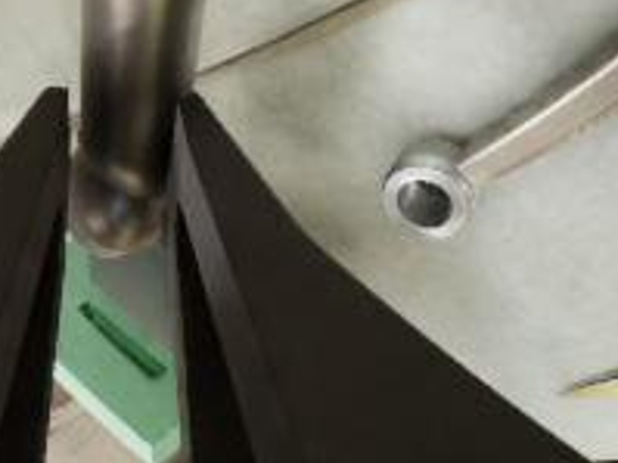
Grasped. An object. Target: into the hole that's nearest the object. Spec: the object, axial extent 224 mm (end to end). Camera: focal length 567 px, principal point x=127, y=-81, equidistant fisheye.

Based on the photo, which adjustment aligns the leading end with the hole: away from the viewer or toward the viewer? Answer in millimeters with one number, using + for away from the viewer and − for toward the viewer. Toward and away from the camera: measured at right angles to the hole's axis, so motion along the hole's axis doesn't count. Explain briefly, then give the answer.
Leading end at x=133, y=317, hole at x=119, y=340
Gap along the axis ≈ 27.3 mm
Pushed straight in, it lands at x=139, y=358
Its miss has a component of 20.5 px toward the viewer
Scale that way ≈ 3.06 px/mm
Offset = 20.5 / 3.06 = 6.7 mm
Final answer: 6.7

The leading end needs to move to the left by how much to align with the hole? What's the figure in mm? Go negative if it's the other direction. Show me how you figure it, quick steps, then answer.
Leading end at x=133, y=317, hole at x=119, y=340
Gap along the axis ≈ 27.3 mm
Pushed straight in, it lands at x=139, y=358
Its miss has a component of 17.3 px to the right
Scale that way ≈ 3.65 px/mm
Offset = 17.3 / 3.65 = 4.7 mm
Final answer: 4.7

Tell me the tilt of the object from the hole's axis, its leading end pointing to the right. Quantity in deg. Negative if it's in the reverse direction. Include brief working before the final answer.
Leading end at x=133, y=317
50 mm back along its center line: x=144, y=195
If it were straight, that would be at x=116, y=193
The difference has a component of 26.2 px to the right
At about 5.77 px/mm, that's 26.2 / 5.77 = 4.5 mm
Its back end leans asin(4.5 / 50) = 5° that way, so its leading end points to the left
Final answer: -5
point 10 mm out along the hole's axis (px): x=116, y=326
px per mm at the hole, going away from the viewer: 3.0
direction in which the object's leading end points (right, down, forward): [-0.03, 0.91, 0.41]
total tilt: 5 degrees
